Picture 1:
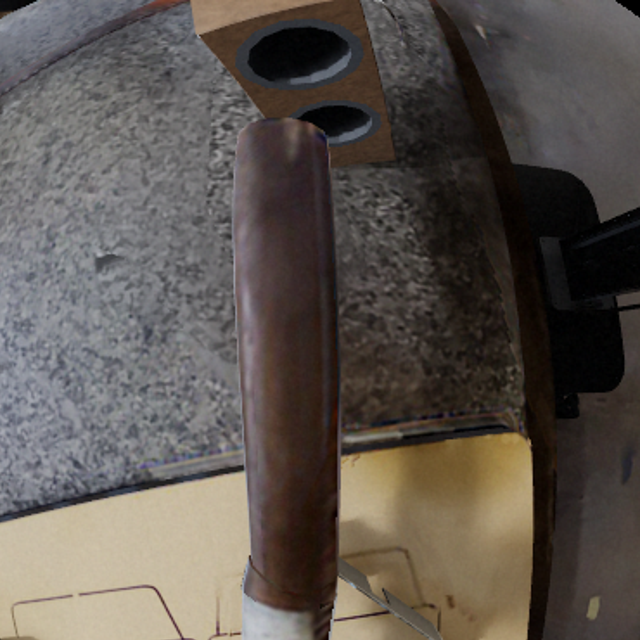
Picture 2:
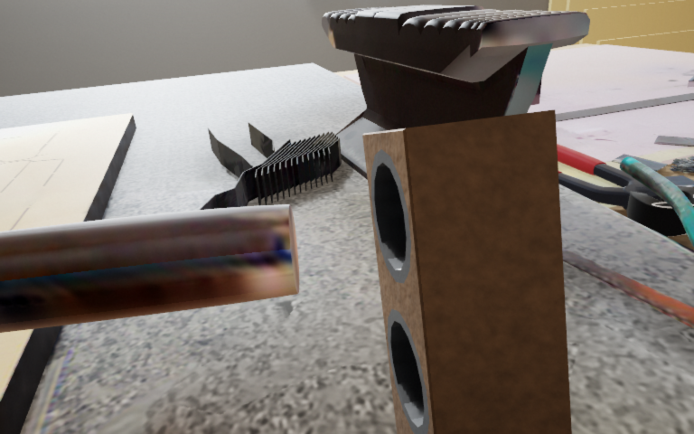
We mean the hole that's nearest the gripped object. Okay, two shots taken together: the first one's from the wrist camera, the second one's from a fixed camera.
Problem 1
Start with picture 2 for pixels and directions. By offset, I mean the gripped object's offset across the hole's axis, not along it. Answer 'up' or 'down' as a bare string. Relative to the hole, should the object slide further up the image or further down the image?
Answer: up

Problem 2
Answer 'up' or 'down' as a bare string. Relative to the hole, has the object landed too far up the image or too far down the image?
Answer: down

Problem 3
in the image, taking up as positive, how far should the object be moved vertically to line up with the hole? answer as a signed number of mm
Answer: +4.7 mm

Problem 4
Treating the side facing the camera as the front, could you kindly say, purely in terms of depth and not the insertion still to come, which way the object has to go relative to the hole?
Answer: Toward the front

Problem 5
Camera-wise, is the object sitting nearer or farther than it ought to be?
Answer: farther

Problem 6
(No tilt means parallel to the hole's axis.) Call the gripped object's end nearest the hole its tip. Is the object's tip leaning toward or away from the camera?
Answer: It's leaning toward the camera.

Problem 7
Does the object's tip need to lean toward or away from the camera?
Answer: It needs to lean away from the camera.

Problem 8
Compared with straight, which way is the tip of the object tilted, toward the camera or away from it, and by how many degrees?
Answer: Toward the camera, 6°

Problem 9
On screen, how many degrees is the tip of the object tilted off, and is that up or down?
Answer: 3°, down

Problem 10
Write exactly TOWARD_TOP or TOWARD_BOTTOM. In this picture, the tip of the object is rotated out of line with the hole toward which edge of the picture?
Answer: TOWARD_BOTTOM
